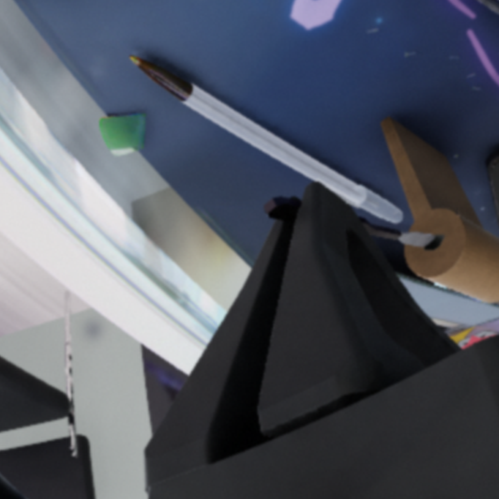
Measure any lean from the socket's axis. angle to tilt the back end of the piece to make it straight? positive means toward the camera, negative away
-15°

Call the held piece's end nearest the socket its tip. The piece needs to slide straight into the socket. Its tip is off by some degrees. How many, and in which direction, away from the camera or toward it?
15 degrees, away from the camera.

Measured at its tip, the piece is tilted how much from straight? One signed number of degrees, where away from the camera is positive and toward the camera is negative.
+15°

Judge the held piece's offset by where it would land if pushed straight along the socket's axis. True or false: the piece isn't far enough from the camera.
True

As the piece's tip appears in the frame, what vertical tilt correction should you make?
Tip tilted down
